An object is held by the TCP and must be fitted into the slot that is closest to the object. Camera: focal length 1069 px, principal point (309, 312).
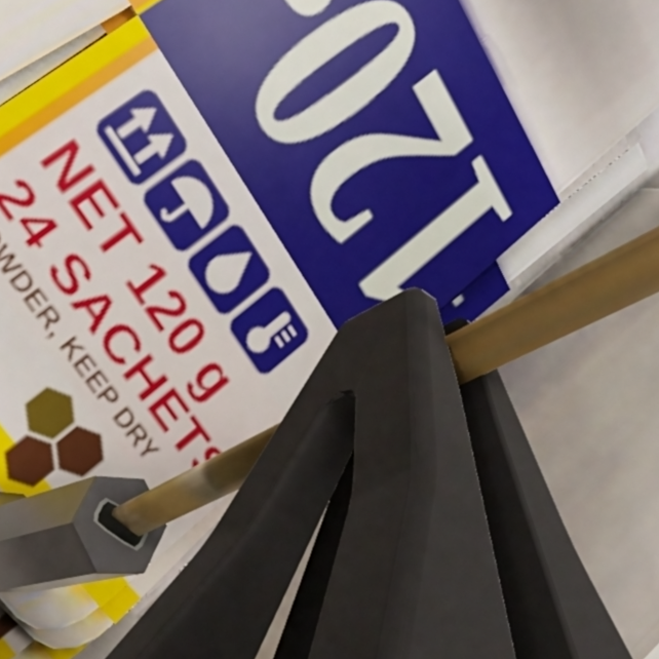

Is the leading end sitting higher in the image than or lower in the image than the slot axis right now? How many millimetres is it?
higher, 0.1 mm
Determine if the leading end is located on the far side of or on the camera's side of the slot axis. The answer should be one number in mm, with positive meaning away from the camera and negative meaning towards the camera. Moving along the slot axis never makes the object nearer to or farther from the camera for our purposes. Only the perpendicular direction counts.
0.6
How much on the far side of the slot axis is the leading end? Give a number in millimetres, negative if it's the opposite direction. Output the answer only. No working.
0.6
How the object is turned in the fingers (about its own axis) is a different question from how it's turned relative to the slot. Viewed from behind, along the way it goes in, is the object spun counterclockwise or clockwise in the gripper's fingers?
clockwise
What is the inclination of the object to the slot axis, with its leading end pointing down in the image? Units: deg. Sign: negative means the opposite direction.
7
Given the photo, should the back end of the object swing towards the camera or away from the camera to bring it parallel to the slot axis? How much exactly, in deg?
towards, 2 degrees
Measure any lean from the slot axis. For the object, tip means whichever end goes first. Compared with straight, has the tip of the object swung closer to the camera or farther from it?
closer
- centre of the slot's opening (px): (121, 524)
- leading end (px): (127, 521)
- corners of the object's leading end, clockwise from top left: (115, 505), (144, 529), (139, 537), (110, 514)
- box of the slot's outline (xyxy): [98, 501, 144, 546]
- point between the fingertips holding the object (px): (411, 321)
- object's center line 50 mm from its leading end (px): (327, 423)
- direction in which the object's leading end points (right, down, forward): [-0.63, 0.39, 0.67]
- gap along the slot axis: 1.1 mm
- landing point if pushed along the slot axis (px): (124, 522)
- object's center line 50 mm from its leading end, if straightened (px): (330, 473)
